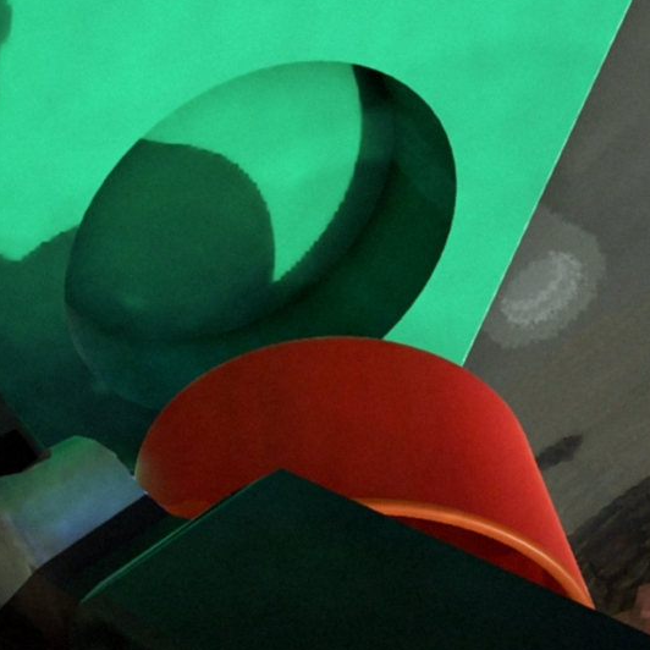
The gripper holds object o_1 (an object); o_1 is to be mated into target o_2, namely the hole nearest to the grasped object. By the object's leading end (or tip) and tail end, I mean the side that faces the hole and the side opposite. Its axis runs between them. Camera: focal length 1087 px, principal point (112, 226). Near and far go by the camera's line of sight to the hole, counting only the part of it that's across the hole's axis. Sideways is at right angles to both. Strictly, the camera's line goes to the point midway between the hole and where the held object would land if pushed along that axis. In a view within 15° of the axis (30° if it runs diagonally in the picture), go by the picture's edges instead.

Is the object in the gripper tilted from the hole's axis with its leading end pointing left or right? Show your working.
Leading end at (329, 475)
10 mm back along its center line: (335, 527)
If it were straight, that would be at (360, 524)
The difference has a component of 22.1 px left
At about 6.81 px/mm, that's 22.1 / 6.81 = 3.2 mm
Its tail end leans asin(3.2 / 10) = 19° that way, so its leading end points right
Answer: right

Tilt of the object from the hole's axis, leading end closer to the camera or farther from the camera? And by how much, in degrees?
11 degrees farther

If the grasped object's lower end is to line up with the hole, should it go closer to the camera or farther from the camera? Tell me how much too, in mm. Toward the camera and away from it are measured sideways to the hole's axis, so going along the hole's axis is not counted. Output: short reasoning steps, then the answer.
Leading end at (329, 475), hole at (269, 255)
Gap along the axis ≈ 19.9 mm
Pushed straight in, it lands at (275, 388)
Its miss has a component of 114.6 px farther from the camera
Scale that way ≈ 4.24 px/mm
Offset = 114.6 / 4.24 = 27.0 mm
Answer: 27.0 mm closer

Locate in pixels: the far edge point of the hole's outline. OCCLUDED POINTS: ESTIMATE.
(341, 371)

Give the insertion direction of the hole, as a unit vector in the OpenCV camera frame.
[-0.30, -0.55, 0.78]

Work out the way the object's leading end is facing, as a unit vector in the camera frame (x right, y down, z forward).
[0.07, -0.58, 0.81]
